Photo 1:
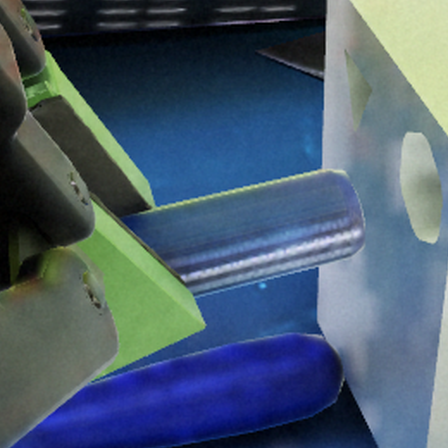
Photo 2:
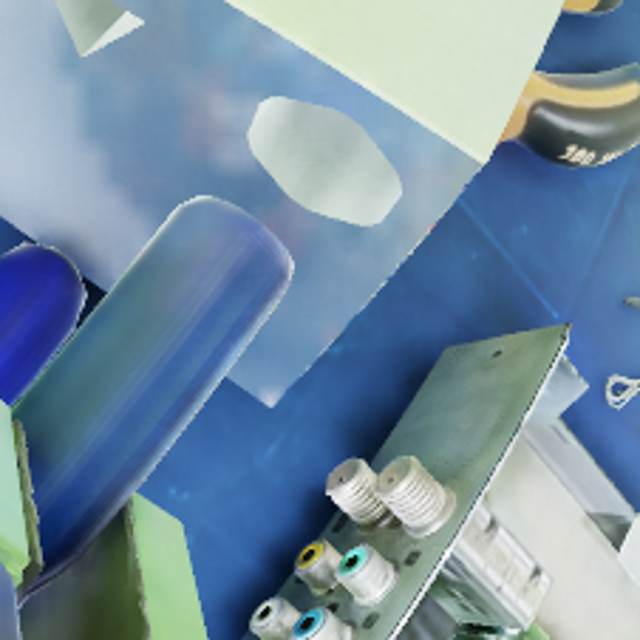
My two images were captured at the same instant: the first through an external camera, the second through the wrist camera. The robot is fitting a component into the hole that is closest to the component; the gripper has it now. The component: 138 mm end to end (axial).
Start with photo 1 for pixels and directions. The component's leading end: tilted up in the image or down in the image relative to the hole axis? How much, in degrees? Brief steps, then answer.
Leading end at [357, 208]
20 mm back along its center line: [239, 237]
If it were straight, that would be at [238, 225]
The difference has a component of 12.1 px down in the image
At about 6.22 px/mm, that's 12.1 / 6.22 = 1.9 mm
Its tail end leans asin(1.9 / 20) = 5° that way, so its leading end points up in the image
Answer: Up, 5 deg

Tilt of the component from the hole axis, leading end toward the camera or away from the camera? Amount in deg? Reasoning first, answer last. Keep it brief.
Leading end at [357, 208]
20 mm back along its center line: [239, 237]
If it were straight, that would be at [238, 225]
The difference has a component of 2.3 px away from the camera
At about 1.22 px/mm, that's 2.3 / 1.22 = 1.9 mm
Its tail end leans asin(1.9 / 20) = 5° that way, so its leading end points toward the camera
Answer: Toward, 5 deg

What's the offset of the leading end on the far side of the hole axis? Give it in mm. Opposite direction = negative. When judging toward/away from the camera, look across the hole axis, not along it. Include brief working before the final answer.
Photo 1: leading end at [357, 208], hole at [420, 187]
Photo 2: leading end at [247, 231], hole at [322, 163]
Let g be the gap along the axis, d the offset away from photo 1's camera, and s the offset downward in photo 1
s ≈ 2.0 mm
In photo 1 it looks 11.0 mm out along the axis: 0.94 g + 0.34 d = 11.0
In photo 2 it looks -2.6 mm across the axis (right is positive): -0.78 d + 0.63 s = -2.6
Solving: g = 9.9 mm, d = 4.9 mm
Answer: +4.9
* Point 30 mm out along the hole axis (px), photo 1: [242, 211]
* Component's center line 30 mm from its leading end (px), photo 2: [77, 447]
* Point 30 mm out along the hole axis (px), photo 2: [171, 372]
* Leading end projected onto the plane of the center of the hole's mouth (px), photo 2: [290, 170]
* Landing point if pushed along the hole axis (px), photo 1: [412, 201]

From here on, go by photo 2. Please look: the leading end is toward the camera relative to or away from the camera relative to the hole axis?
Away

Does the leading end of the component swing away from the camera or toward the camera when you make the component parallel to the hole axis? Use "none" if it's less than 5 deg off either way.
Away

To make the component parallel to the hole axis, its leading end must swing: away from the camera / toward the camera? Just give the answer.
Away
